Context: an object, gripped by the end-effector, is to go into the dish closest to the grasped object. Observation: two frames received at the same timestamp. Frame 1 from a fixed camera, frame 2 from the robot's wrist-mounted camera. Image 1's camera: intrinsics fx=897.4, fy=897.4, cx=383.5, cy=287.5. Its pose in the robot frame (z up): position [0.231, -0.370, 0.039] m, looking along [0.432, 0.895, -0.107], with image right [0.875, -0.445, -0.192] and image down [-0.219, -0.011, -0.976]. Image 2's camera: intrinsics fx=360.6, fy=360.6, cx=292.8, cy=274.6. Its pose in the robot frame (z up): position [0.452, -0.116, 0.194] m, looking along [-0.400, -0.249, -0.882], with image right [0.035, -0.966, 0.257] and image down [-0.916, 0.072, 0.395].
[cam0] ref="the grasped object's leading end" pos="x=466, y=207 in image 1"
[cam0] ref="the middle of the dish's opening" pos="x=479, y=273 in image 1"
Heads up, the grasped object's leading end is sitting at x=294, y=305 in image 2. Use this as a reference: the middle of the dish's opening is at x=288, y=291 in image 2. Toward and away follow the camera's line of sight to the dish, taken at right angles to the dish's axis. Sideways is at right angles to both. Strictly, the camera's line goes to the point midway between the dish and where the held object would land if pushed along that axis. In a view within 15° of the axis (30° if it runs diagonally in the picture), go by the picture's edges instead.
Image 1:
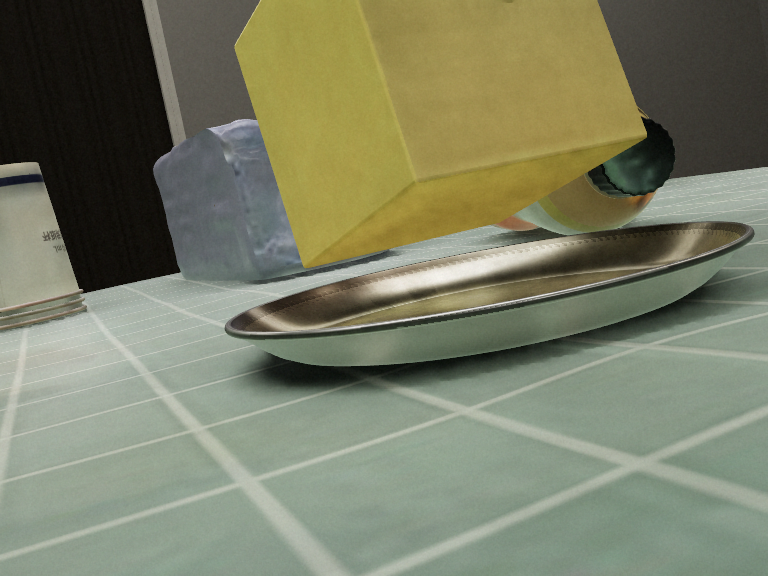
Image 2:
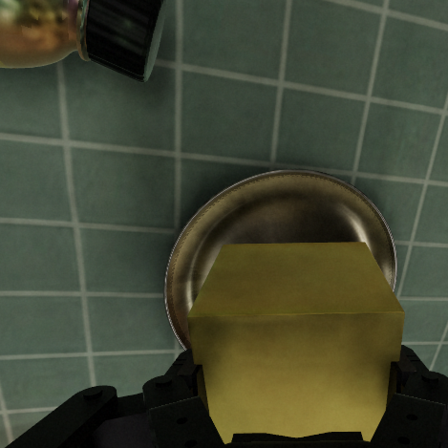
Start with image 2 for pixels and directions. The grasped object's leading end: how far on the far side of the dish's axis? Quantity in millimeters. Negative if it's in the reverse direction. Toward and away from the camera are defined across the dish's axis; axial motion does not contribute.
-1.2

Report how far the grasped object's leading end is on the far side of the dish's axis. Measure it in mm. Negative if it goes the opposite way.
-1.2

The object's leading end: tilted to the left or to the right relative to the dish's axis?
Right
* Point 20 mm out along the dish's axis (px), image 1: x=465, y=200
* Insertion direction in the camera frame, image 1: [0.19, 0.98, 0.11]
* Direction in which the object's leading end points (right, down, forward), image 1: [0.31, 0.94, -0.12]
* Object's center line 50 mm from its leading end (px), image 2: x=295, y=364
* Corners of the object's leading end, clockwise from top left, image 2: x=222, y=243, x=365, y=241, x=357, y=358, x=233, y=360
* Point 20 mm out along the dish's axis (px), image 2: x=297, y=307
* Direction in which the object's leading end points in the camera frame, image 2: [-0.01, -0.41, 0.91]
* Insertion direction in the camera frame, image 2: [-0.26, -0.39, 0.88]
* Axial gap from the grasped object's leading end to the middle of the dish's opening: 18.0 mm
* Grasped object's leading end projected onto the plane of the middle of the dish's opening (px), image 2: x=286, y=290
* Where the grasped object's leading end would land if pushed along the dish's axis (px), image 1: x=478, y=272

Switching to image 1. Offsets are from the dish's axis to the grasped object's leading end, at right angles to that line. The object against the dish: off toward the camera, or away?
away

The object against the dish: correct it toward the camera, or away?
toward the camera

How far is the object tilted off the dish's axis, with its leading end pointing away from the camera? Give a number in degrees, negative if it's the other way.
-12

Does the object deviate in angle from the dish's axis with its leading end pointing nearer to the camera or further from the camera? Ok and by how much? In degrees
Nearer, 12°
